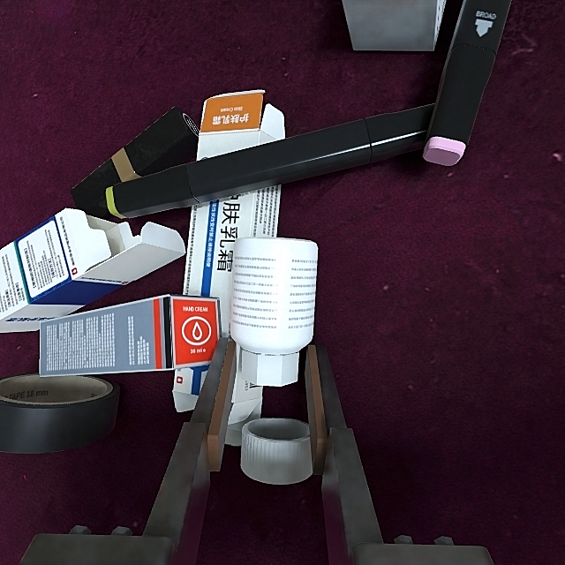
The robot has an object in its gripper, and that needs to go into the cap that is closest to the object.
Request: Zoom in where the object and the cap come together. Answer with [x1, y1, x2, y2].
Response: [110, 180, 460, 530]
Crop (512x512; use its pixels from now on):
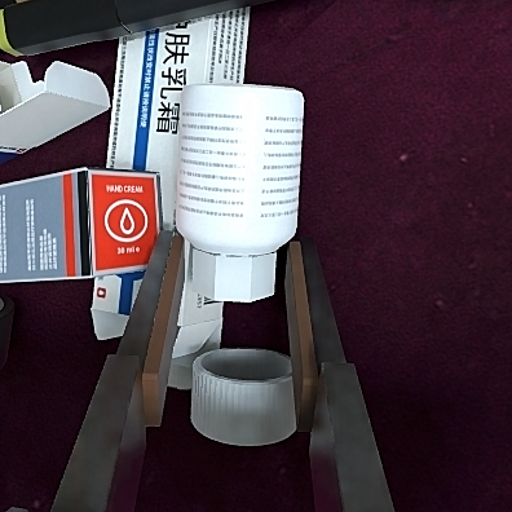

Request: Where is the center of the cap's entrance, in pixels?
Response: (247, 363)

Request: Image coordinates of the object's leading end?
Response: (233, 287)

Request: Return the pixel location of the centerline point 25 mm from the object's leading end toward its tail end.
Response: (237, 198)

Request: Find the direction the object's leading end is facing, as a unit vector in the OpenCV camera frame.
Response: [-0.05, 1.00, 0.07]

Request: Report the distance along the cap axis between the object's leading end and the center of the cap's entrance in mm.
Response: 19.7 mm

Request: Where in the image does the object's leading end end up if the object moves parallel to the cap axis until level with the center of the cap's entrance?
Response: (229, 360)

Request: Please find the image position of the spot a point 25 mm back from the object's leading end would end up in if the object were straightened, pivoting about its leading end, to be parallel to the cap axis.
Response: (237, 197)

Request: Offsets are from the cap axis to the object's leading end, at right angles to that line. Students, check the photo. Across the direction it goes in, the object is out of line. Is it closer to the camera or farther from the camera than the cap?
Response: Farther

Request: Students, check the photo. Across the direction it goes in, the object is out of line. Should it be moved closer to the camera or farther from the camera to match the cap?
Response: Closer

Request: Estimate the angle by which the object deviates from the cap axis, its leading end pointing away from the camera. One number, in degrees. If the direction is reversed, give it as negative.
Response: 7

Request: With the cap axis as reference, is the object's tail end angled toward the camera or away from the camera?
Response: toward
